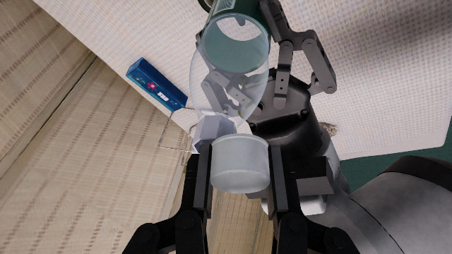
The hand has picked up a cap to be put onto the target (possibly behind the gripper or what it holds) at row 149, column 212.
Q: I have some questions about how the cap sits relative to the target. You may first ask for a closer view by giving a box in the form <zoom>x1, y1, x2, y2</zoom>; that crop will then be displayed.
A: <zoom>160, 50, 330, 220</zoom>
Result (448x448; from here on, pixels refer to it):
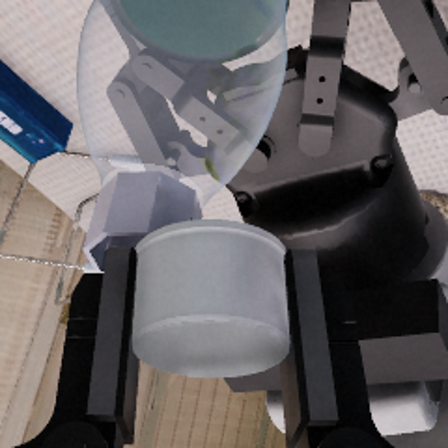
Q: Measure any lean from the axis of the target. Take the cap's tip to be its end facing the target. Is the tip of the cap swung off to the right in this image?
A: No.
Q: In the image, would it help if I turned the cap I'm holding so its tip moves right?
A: Yes
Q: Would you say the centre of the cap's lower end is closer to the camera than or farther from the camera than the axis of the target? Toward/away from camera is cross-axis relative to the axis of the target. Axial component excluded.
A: closer
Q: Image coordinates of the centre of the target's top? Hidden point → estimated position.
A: (138, 262)
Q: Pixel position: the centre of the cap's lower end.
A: (209, 259)
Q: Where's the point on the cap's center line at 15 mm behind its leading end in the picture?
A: (210, 323)
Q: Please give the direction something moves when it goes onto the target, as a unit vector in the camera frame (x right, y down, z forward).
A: [0.15, -0.80, 0.58]
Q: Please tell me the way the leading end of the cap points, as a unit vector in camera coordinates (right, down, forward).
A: [0.03, -0.82, 0.56]
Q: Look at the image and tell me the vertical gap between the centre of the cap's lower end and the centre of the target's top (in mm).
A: 3
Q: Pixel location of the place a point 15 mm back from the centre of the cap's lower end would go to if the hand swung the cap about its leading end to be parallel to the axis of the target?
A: (201, 321)
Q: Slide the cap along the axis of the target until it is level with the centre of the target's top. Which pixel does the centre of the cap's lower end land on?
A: (211, 250)
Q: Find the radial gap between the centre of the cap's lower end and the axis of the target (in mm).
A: 20
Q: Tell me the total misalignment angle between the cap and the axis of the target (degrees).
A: 7.4
